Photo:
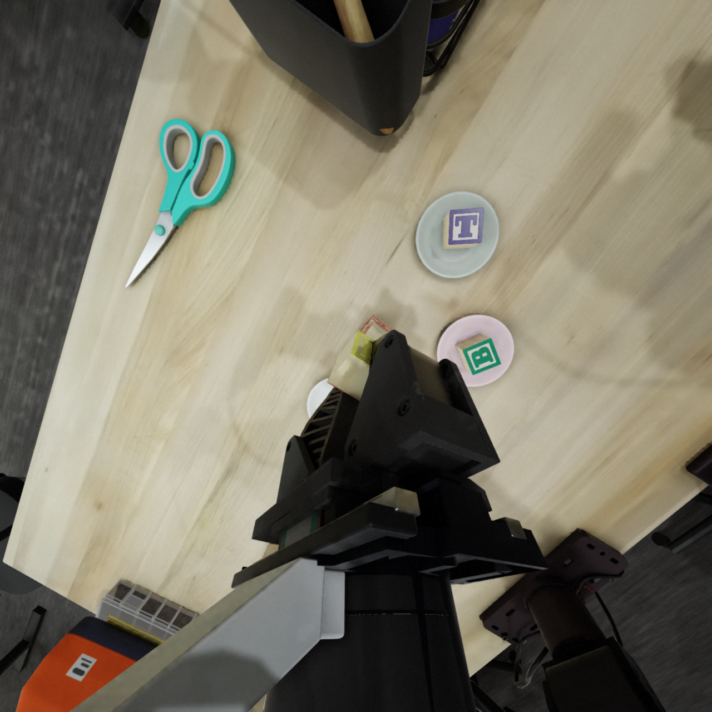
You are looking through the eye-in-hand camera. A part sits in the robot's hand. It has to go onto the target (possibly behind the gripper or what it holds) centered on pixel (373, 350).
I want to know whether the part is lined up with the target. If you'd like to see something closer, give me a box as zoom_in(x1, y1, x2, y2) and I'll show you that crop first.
zoom_in(310, 280, 430, 400)
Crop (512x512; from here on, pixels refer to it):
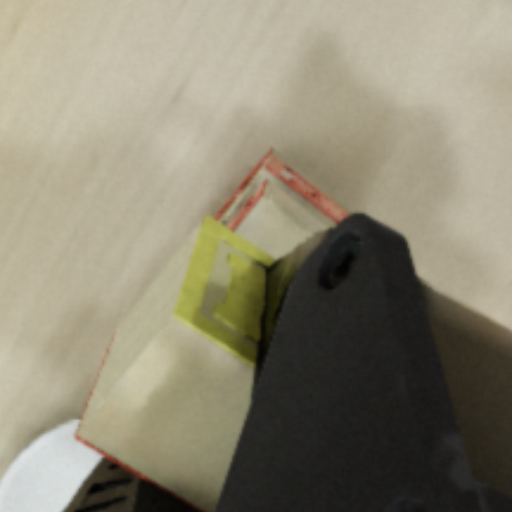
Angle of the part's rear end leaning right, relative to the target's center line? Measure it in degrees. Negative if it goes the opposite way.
-4
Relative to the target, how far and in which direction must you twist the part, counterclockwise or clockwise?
Twist it 3° clockwise.
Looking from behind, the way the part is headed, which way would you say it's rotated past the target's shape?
Counterclockwise.
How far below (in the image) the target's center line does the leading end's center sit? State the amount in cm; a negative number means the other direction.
-0.17
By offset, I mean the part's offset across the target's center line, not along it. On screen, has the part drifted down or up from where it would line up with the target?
Up
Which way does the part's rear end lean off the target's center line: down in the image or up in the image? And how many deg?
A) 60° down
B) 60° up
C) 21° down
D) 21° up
C
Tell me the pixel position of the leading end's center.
(228, 320)
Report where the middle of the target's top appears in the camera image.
(273, 300)
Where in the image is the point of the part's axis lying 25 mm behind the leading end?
(206, 412)
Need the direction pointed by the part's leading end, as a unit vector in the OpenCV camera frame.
[0.16, -0.56, 0.81]
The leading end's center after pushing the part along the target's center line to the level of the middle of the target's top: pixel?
(239, 290)
